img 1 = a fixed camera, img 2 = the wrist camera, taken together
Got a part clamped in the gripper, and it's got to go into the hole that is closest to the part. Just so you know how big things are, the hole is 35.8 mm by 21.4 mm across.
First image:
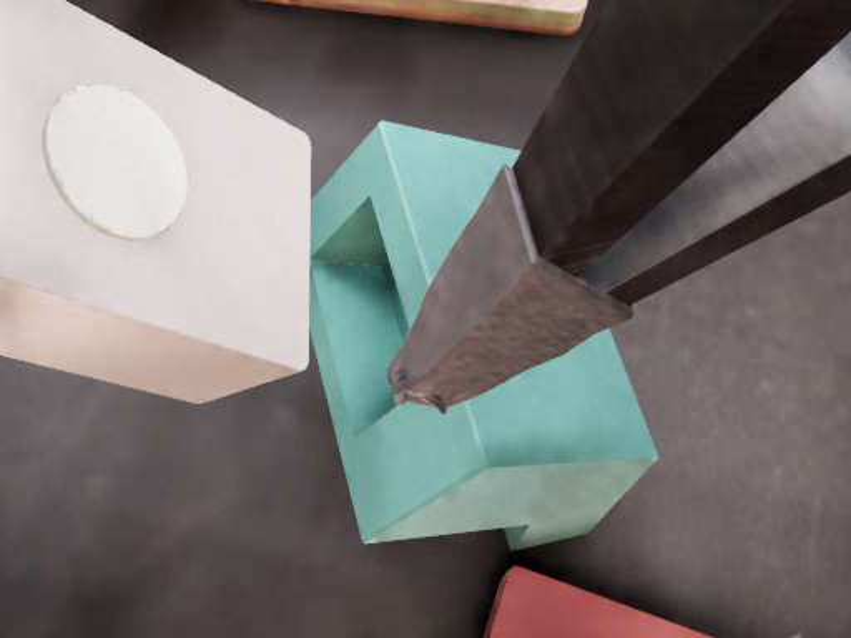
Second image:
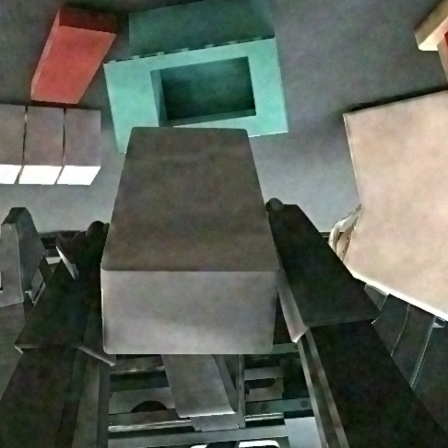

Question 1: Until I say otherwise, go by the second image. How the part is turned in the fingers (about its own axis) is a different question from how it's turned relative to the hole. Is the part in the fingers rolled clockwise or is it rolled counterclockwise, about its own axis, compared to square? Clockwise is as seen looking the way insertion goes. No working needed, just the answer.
Clockwise

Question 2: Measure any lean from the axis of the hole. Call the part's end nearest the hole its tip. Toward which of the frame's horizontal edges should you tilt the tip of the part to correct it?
Toward the bottom edge

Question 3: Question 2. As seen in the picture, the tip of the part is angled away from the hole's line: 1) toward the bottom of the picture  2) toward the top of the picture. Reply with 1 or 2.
2

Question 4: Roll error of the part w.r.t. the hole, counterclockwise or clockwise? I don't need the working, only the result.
Clockwise

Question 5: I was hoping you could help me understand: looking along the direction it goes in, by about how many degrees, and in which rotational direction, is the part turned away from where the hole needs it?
11° clockwise

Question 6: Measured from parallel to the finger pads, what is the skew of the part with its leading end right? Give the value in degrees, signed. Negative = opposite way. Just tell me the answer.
0

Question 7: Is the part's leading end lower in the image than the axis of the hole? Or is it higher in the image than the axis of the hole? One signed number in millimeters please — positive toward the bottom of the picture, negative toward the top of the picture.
17

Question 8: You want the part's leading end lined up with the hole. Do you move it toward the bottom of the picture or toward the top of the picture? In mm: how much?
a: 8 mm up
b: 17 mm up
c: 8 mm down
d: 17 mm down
b

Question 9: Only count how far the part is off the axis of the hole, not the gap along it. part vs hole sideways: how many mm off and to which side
1 mm, left

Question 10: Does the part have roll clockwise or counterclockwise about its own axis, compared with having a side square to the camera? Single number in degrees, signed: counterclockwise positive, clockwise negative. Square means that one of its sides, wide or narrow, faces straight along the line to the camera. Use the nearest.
-2

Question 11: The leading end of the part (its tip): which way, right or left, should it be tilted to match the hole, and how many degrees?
Right, 8°

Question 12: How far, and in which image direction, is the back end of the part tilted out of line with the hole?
8° to the right
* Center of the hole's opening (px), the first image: (362, 316)
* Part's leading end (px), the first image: (258, 270)
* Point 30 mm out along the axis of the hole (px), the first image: (200, 306)
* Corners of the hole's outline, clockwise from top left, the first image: (370, 194), (425, 384), (354, 438), (308, 259)
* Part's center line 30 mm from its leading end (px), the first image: (64, 194)
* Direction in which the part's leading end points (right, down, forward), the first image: [0.64, 0.26, 0.73]
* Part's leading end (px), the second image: (188, 157)
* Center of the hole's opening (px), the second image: (202, 92)
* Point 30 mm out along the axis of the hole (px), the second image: (190, 105)
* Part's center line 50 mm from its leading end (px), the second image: (189, 257)
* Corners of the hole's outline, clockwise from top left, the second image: (149, 70), (247, 56), (256, 115), (159, 128)
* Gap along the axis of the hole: 29 mm
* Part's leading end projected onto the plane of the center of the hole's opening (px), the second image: (200, 138)
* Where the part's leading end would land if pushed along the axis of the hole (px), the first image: (421, 285)

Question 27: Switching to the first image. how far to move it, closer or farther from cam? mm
farther, 16 mm

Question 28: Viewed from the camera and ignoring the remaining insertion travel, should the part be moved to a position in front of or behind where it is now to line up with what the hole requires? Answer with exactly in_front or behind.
behind

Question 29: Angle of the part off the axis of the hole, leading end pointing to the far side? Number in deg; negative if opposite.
9

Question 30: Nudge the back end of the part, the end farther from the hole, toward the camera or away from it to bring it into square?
Away from it
